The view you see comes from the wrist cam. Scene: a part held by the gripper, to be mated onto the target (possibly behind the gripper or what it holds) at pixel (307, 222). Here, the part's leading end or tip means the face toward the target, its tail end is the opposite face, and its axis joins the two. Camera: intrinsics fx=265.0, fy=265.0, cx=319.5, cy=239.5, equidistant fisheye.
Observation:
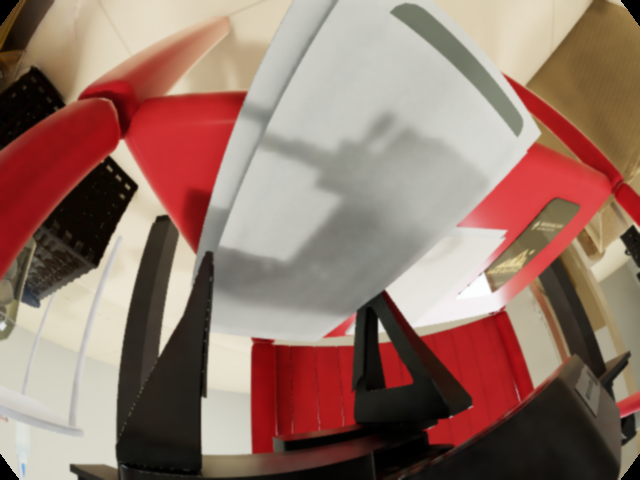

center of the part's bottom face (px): (329, 255)
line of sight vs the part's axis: 53°
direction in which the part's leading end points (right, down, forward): [-0.15, -0.75, 0.65]
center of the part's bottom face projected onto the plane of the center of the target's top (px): (323, 222)

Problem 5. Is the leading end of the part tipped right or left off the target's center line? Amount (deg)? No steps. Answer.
left, 2°

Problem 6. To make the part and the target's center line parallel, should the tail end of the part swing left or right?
left

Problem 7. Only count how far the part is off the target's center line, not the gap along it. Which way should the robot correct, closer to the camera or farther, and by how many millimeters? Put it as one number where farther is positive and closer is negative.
-1.2 mm

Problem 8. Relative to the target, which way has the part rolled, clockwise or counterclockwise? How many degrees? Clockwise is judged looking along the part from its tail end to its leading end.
clockwise, 1°

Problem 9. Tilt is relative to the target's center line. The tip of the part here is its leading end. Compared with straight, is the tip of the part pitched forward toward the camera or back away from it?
The tip is pitched back away from the camera.
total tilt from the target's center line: 3°
